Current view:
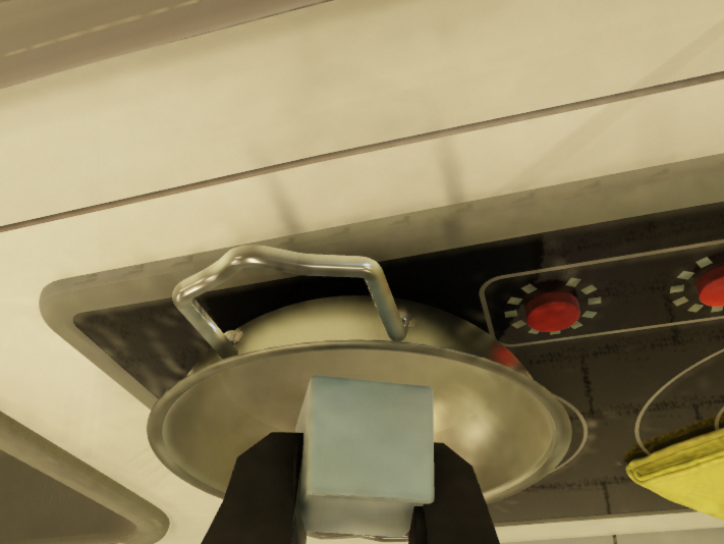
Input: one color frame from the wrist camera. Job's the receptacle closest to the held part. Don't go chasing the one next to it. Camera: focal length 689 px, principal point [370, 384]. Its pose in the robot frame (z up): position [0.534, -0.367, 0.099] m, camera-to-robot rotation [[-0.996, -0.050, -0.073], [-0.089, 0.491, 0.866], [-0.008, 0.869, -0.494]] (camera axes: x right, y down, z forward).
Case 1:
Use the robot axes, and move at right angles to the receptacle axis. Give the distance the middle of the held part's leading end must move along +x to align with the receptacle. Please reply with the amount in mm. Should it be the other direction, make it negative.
-1.9
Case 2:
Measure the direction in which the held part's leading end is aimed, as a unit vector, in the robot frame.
[0.00, -0.03, -1.00]
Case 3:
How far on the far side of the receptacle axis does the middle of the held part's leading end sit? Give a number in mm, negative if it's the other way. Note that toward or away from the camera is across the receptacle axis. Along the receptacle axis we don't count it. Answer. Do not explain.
-27.3
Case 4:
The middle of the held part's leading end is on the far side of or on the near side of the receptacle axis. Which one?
near side
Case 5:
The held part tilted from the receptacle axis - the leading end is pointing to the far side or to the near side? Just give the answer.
near side
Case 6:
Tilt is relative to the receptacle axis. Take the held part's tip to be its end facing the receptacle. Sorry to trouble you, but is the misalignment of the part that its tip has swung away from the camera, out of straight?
No
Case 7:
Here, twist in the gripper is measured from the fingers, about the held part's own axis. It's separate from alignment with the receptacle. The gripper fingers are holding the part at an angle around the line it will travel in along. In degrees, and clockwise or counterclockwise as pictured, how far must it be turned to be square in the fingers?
12 degrees, counterclockwise
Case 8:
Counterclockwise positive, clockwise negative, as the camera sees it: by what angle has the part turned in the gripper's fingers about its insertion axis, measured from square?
-12°
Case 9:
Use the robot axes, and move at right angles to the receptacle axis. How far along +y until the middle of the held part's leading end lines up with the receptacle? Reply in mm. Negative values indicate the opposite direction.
27.2
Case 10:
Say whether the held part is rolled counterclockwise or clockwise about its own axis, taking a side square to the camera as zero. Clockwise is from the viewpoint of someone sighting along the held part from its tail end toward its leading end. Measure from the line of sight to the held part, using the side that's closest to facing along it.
clockwise
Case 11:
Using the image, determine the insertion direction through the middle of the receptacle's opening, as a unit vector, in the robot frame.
[0.00, 0.00, -1.00]
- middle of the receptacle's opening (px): [361, 454]
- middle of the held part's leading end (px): [362, 406]
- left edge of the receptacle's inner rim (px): [169, 451]
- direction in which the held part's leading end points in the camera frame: [0.01, -0.89, 0.46]
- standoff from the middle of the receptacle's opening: 1.4 mm
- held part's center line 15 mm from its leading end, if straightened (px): [360, 474]
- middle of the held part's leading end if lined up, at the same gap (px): [360, 459]
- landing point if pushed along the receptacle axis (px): [362, 400]
